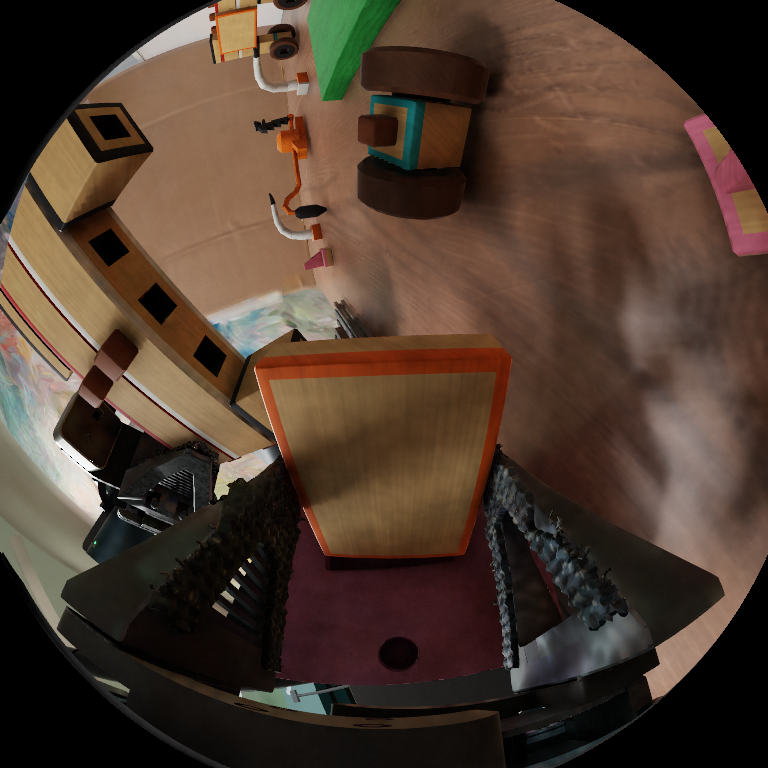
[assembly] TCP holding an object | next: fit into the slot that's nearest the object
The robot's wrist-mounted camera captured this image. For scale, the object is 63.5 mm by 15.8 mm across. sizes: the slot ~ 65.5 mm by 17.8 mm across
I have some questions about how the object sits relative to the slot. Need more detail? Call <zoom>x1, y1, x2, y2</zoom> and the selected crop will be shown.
<zoom>160, 240, 560, 640</zoom>
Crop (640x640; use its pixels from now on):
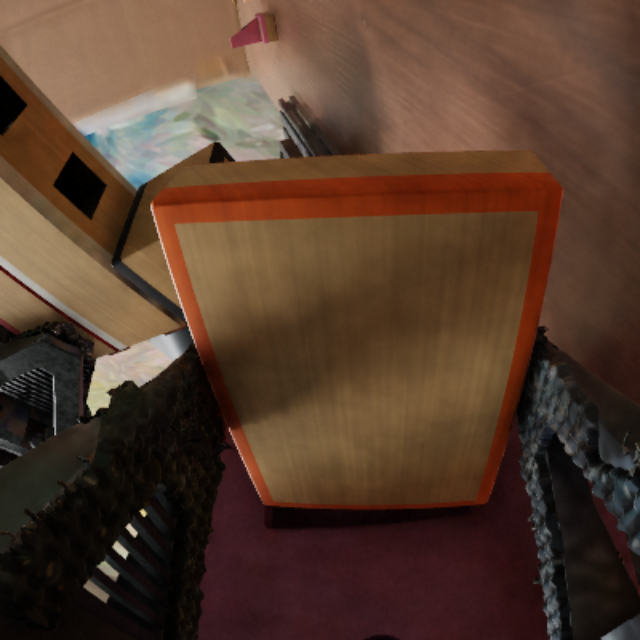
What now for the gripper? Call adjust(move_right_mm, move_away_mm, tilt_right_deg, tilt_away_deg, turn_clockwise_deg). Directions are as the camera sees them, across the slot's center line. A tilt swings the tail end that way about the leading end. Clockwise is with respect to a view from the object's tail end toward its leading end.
adjust(-2.5, 0.4, -2, -11, -5)
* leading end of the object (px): [374, 487]
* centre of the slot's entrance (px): [368, 498]
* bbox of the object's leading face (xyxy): [262, 459, 488, 506]
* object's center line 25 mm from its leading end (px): [371, 440]
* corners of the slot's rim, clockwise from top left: [265, 477], [467, 461], [477, 511], [264, 528]
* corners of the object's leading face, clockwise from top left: [270, 462], [481, 459], [488, 505], [262, 506]
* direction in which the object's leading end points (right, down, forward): [0.06, 0.87, 0.49]
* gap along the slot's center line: 12.3 mm
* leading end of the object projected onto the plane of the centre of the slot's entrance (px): [376, 498]
